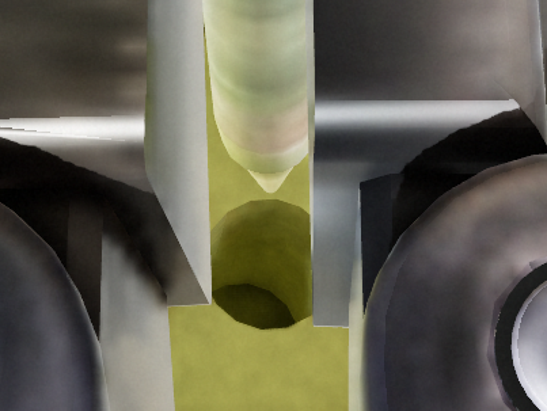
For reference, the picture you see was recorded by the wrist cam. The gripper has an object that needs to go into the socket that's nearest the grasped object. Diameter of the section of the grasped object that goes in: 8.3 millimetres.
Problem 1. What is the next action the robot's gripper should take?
Swing the object's tail end 6° right and 3° away from the camera, pivoting on its leading end. Move the object 2.2 mm right and 5.2 mm away from the camera. Then push it straight in.
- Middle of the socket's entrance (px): (268, 263)
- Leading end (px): (270, 185)
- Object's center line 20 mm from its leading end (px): (267, 103)
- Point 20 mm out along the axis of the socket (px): (291, 200)
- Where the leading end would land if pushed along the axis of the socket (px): (232, 304)
